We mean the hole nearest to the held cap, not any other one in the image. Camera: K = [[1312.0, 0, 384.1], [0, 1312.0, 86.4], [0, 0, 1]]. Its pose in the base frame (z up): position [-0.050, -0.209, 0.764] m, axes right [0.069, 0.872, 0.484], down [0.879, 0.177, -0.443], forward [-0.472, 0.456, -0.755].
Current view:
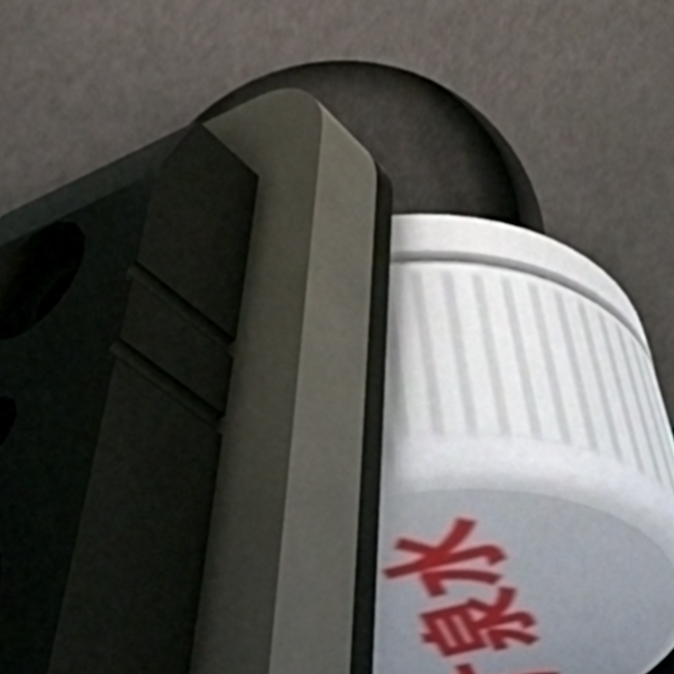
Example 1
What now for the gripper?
Tilt the held cap's back end 34° up in the image, pivoting on its leading end. Then push it straight in.

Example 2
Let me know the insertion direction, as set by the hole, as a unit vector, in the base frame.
[-0.56, 0.31, -0.77]

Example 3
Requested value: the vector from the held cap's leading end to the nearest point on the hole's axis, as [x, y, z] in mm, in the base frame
[0.2, 0.1, -0.1]

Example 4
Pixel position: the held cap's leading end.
[395, 389]

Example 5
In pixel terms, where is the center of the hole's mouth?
[341, 271]

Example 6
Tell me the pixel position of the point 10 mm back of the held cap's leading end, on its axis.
[411, 525]

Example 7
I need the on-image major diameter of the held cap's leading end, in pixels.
505

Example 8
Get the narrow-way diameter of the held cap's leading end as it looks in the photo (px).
313

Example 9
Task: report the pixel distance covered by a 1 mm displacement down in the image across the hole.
10.7

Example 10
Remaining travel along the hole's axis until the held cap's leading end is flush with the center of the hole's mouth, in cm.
Can't tell exactly when looking along the axis: about 2.70 to 4.00 cm. A look from the side would settle it.

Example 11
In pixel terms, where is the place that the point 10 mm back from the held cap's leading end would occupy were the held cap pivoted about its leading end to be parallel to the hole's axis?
[420, 444]

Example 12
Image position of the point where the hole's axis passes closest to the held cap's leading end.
[396, 393]

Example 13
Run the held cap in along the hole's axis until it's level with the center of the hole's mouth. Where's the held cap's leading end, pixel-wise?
[340, 268]

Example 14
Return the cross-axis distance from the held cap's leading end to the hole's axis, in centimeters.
0.03
